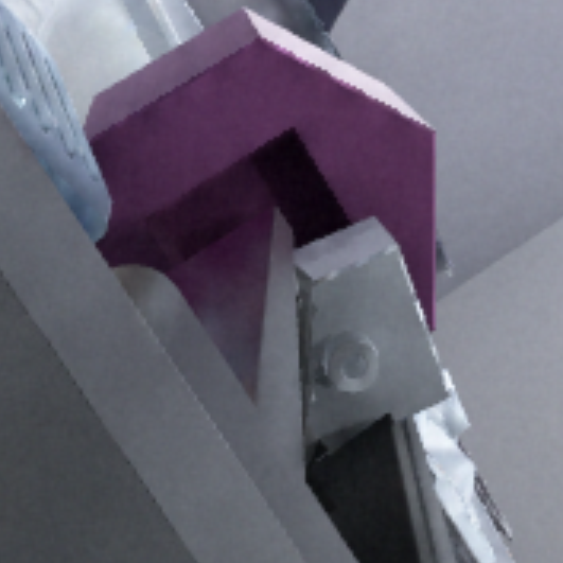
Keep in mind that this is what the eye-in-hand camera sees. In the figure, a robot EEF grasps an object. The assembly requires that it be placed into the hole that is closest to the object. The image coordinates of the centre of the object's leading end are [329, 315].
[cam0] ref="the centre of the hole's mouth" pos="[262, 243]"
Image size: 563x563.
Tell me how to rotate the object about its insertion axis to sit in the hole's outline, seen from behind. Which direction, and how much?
Counterclockwise, 10 degrees
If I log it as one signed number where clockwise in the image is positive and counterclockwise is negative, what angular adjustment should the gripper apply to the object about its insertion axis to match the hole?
-10°
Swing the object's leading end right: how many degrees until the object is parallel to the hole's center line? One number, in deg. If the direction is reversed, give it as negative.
2
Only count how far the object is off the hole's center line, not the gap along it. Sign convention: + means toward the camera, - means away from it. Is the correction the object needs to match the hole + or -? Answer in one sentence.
The correction is +.
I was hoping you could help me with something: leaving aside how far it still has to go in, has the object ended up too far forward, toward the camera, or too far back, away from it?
back
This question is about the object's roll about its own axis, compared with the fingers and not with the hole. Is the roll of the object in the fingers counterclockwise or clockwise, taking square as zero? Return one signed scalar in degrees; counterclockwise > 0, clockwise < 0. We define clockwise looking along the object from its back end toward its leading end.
-12
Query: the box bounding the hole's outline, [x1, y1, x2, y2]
[143, 126, 376, 361]
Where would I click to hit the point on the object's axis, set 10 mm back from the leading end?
[343, 346]
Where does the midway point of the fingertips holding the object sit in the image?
[270, 369]
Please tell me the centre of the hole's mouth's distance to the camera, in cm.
13.7 cm
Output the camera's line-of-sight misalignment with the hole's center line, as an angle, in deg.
18
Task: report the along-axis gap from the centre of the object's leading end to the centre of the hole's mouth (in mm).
2.8
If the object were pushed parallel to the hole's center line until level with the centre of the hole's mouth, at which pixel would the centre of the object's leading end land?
[325, 306]
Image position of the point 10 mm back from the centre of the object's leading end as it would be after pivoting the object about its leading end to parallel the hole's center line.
[342, 350]
